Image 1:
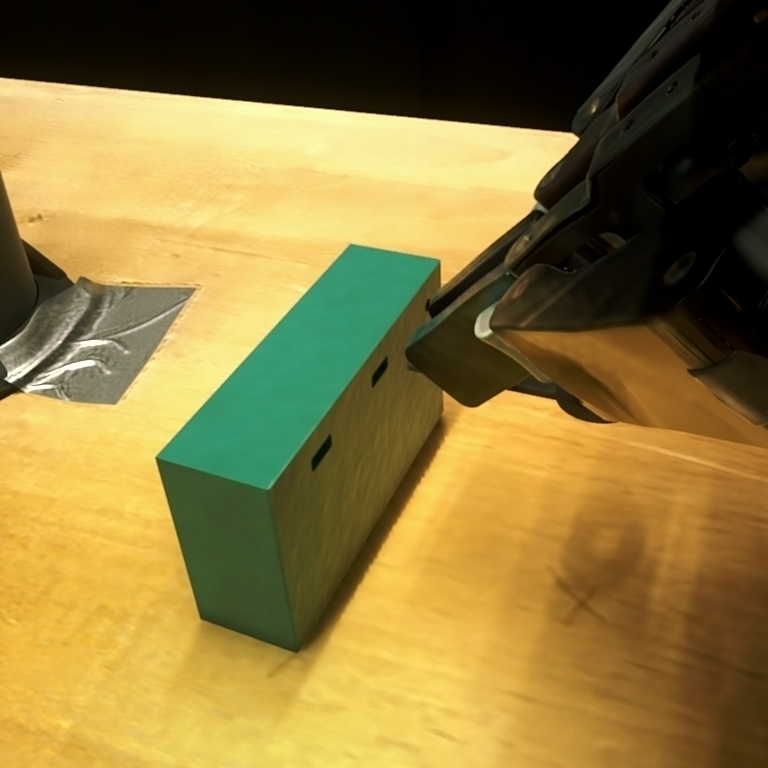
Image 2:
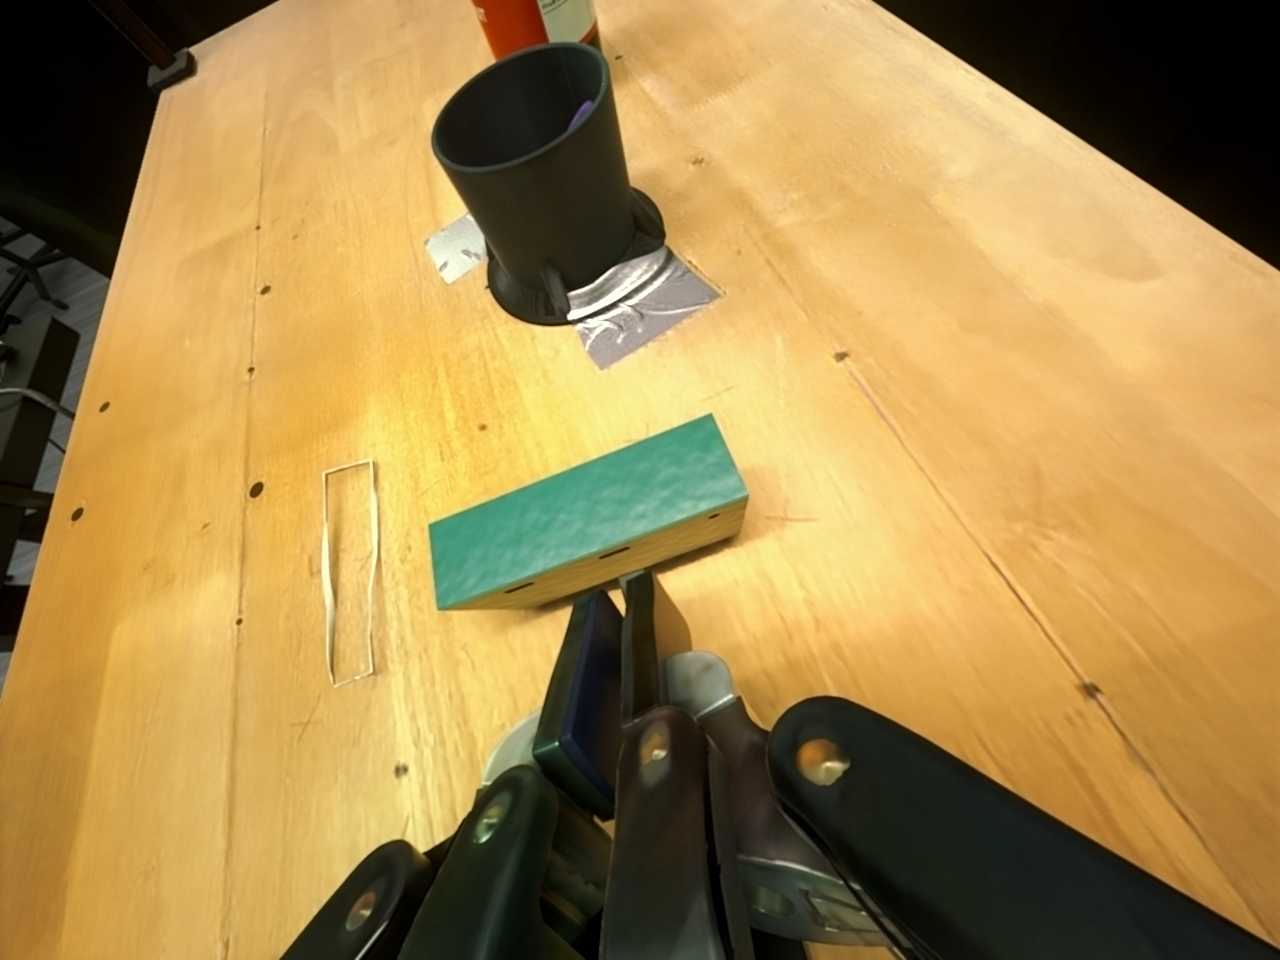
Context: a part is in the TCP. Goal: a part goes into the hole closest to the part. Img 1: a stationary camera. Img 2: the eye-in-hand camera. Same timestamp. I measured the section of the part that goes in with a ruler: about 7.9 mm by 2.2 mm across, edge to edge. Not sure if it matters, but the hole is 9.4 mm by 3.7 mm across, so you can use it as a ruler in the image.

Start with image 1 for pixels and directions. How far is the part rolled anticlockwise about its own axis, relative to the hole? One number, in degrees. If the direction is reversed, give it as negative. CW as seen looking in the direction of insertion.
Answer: -5
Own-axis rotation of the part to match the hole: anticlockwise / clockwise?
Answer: Anticlockwise
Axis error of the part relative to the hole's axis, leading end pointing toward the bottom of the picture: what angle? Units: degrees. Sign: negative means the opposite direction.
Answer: 1
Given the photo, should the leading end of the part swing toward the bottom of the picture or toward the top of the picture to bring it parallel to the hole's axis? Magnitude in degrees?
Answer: 1 deg up
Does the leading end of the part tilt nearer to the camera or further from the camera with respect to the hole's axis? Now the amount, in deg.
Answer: 1 deg further
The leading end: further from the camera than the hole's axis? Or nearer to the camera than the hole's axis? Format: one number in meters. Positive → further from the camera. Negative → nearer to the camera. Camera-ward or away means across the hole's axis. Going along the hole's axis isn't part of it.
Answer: 0.001
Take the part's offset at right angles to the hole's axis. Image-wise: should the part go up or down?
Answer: Down
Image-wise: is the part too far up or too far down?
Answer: Too far up
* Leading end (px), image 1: (413,358)
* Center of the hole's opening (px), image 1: (379,371)
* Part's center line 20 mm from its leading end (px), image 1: (494,375)
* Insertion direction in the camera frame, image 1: [-0.91, -0.21, 0.35]
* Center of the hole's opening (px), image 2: (614,553)
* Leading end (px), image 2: (631,571)
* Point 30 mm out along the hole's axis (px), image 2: (646,664)
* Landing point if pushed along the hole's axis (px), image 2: (623,547)
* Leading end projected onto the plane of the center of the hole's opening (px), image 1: (385,352)
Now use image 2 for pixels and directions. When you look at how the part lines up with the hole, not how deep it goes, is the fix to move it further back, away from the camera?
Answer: Yes
